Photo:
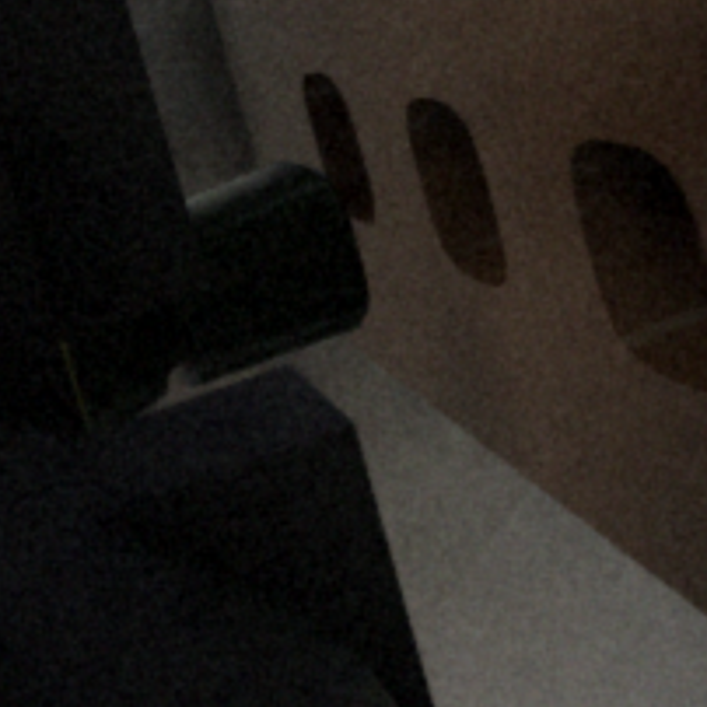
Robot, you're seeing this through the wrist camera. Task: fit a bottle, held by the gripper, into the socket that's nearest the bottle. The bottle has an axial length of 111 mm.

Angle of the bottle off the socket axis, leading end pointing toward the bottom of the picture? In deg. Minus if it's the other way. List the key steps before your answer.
Leading end at (328, 240)
30 mm back along its center line: (120, 320)
If it were straight, that would be at (114, 317)
The difference has a component of 4.5 px toward the bottom of the picture
At about 7.95 px/mm, that's 4.5 / 7.95 = 0.6 mm
Its rear end leans asin(0.6 / 30) = 1° that way, so its leading end points toward the top of the picture
Final answer: -1
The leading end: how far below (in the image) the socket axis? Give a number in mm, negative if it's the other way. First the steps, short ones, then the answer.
Leading end at (328, 240), socket at (454, 191)
Gap along the axis ≈ 17.8 mm
Pushed straight in, it lands at (451, 196)
Its miss has a component of 3.5 px toward the bottom of the picture
Scale that way ≈ 7.6 px/mm
Offset = 3.5 / 7.6 = 0.5 mm
Final answer: 0.5
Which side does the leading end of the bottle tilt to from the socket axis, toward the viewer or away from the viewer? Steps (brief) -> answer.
If it were straight, the bottle would be seen about 75° from end-on
It's seen about 68° from end-on
Its rear end leans 75 - 68 = 7° toward the viewer, so its leading end points away from the viewer
Final answer: Away
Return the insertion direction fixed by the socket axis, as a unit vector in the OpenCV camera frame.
[0.94, -0.32, 0.14]
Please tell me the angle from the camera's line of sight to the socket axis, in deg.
69
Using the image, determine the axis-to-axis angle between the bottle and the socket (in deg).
7
